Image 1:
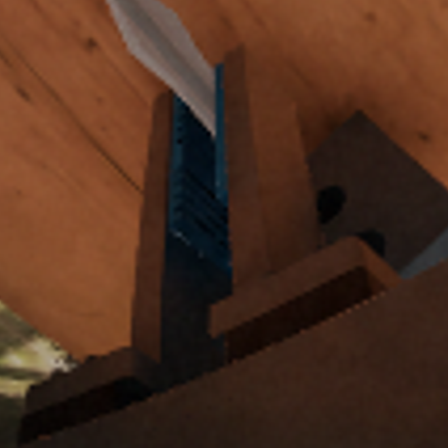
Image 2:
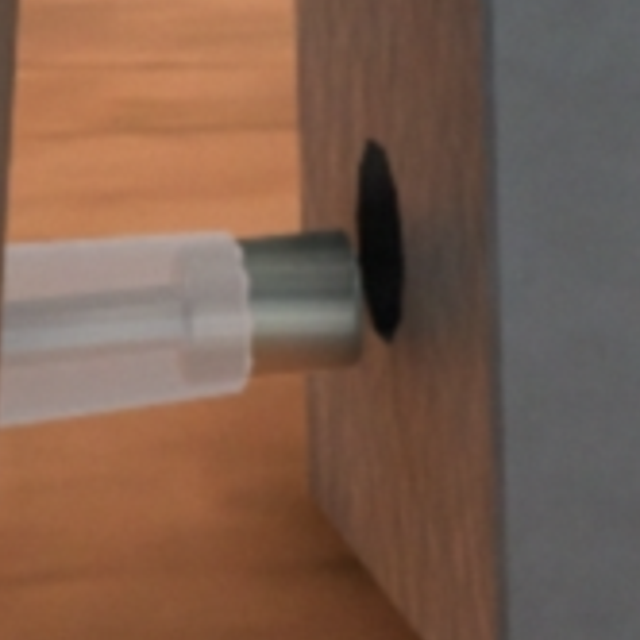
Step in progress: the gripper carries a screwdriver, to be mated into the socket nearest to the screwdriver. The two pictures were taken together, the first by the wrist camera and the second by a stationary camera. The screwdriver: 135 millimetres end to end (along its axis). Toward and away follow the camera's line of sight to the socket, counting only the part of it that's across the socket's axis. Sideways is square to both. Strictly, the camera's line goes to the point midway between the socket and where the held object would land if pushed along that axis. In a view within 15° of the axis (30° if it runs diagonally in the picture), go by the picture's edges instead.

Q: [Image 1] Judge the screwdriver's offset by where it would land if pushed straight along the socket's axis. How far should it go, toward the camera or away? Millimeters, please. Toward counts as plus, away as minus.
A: +3.0 mm
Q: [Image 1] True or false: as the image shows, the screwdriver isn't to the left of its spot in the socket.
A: False
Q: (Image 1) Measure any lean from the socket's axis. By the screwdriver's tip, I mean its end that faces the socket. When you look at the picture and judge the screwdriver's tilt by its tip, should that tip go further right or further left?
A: The tip should go further right.
